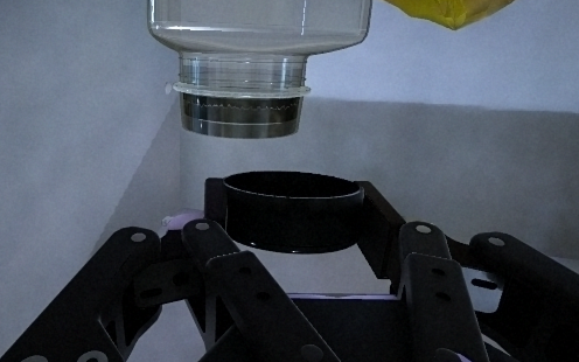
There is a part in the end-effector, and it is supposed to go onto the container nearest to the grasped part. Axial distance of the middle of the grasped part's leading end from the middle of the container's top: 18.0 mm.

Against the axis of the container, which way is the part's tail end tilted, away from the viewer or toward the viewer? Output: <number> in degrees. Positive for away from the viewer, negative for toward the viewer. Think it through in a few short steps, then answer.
Leading end at (290, 182)
10 mm back along its center line: (289, 207)
If it were straight, that would be at (288, 206)
The difference has a component of 1.2 px toward the viewer
At about 0.94 px/mm, that's 1.2 / 0.94 = 1.3 mm
Its tail end leans asin(1.3 / 10) = 7° that way, so its leading end points away from the viewer
Final answer: -7

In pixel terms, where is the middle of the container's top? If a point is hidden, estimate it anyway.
(239, 126)

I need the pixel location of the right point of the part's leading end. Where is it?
(362, 185)

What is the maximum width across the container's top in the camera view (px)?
117

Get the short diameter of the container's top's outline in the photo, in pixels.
22

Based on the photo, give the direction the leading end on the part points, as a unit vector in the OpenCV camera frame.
[0.02, -0.99, -0.16]

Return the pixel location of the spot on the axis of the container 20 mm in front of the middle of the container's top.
(237, 172)

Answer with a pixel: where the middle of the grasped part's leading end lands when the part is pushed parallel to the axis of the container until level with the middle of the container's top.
(294, 137)

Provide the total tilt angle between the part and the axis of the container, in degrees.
7
